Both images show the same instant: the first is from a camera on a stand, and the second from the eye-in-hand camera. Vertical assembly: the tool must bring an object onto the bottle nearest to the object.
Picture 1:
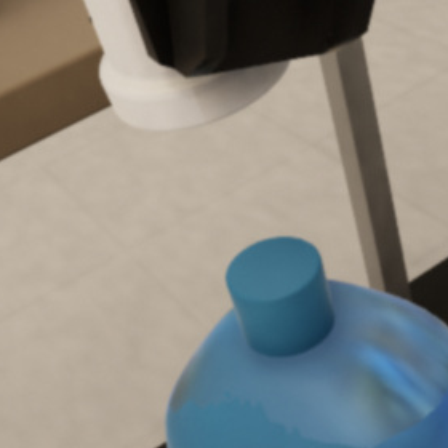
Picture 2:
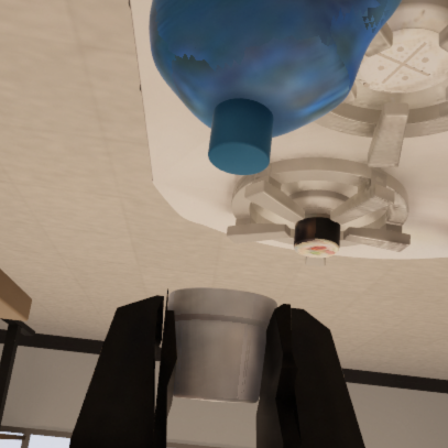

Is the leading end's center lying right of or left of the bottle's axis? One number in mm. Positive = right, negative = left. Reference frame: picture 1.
-2

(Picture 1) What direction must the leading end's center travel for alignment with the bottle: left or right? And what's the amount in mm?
2 mm right

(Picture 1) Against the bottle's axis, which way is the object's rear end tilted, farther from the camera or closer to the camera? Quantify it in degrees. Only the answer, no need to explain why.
3 deg closer

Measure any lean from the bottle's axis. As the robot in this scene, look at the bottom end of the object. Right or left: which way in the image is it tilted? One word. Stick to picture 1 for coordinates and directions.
right

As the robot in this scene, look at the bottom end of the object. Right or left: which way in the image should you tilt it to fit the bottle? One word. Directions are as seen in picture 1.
left

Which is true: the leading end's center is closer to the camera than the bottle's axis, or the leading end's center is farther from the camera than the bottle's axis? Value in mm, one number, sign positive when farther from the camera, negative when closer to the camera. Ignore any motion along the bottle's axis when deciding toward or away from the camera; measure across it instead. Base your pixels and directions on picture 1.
-1

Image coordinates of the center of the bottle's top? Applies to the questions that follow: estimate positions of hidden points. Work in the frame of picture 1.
[272, 266]

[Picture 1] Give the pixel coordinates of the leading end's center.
[202, 75]

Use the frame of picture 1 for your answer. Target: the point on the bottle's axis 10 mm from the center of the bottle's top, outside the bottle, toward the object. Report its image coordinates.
[257, 215]

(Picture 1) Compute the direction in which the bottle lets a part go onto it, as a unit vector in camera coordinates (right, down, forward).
[0.22, 0.80, 0.55]

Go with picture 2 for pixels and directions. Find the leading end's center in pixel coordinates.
[223, 298]

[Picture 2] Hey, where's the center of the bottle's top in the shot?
[238, 160]

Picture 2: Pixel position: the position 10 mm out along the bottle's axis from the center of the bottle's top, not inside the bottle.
[234, 196]

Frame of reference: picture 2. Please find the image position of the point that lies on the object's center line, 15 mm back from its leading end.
[218, 362]

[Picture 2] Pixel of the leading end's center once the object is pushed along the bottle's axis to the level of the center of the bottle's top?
[238, 164]

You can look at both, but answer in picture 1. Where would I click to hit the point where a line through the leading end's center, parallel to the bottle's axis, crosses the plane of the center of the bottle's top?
[262, 272]

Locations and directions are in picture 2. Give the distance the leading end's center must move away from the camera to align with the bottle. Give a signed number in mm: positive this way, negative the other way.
-2
